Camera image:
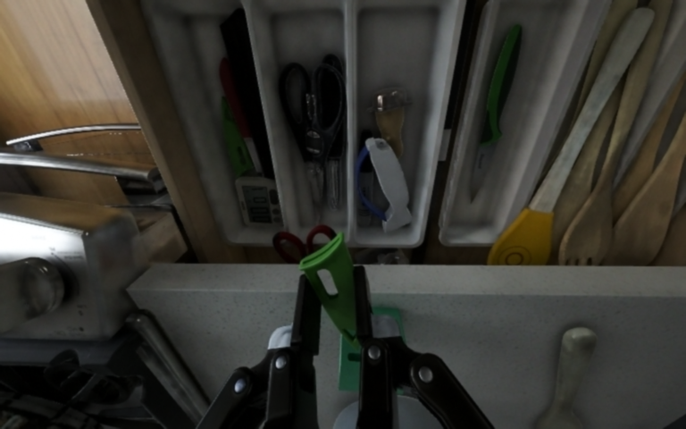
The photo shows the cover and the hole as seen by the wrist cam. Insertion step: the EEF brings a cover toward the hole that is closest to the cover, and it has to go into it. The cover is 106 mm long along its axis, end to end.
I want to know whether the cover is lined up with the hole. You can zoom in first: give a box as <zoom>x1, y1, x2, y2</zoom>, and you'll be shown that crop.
<zoom>290, 290, 390, 390</zoom>
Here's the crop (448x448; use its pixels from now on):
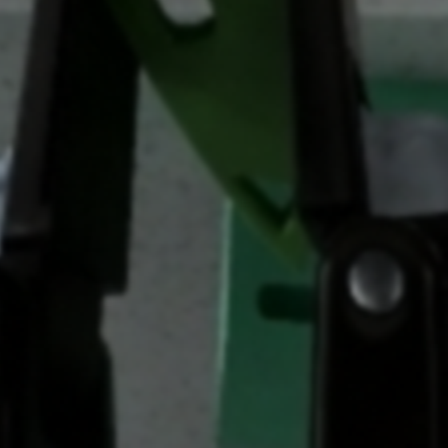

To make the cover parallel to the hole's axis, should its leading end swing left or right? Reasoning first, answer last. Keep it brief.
Leading end at (299, 261)
50 mm back along its center line: (244, 77)
If it were straight, that would be at (328, 56)
The difference has a component of 79.1 px left
At about 7.16 px/mm, that's 79.1 / 7.16 = 11.0 mm
Its rear end leans asin(11.0 / 50) = 13° that way, so its leading end points right
Answer: Left

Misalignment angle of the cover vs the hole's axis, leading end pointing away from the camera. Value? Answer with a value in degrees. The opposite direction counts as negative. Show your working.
Leading end at (299, 261)
50 mm back along its center line: (244, 77)
If it were straight, that would be at (328, 56)
The difference has a component of 30.4 px toward the camera
At about 5.89 px/mm, that's 30.4 / 5.89 = 5.2 mm
Its rear end leans asin(5.2 / 50) = 6° that way, so its leading end points away from the camera
Answer: 6

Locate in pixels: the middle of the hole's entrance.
(300, 303)

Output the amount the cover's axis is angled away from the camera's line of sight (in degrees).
28°

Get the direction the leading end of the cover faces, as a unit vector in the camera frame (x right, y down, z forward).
[0.19, 0.83, 0.53]

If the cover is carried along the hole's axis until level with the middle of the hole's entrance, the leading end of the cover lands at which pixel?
(290, 322)
